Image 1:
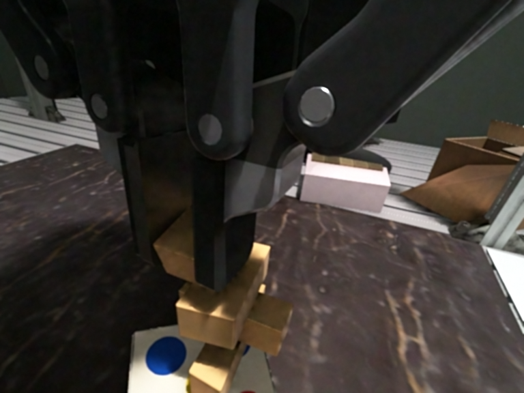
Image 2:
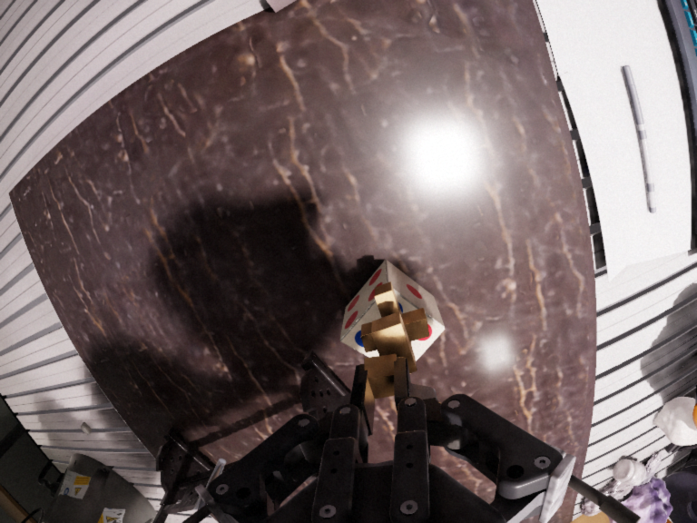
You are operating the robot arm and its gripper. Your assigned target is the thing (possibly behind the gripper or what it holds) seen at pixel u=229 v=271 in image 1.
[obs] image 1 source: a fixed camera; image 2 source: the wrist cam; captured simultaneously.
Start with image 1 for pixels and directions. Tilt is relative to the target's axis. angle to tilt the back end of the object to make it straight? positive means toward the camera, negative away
-12°
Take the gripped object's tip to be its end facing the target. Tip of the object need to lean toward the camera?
Yes
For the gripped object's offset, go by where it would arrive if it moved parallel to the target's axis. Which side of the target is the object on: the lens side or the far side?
the far side
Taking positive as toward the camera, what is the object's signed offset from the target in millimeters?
-1.5 mm
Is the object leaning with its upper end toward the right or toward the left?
Its upper end is leaning toward the left.
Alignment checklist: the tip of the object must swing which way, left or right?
left
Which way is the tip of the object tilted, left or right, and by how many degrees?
Right, 9 degrees
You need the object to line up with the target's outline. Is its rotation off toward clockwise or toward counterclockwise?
It's off toward clockwise.
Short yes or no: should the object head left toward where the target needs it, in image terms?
No
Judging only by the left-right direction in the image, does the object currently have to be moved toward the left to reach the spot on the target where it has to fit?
No
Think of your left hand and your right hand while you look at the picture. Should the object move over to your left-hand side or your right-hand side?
It should move over to the right-hand side.
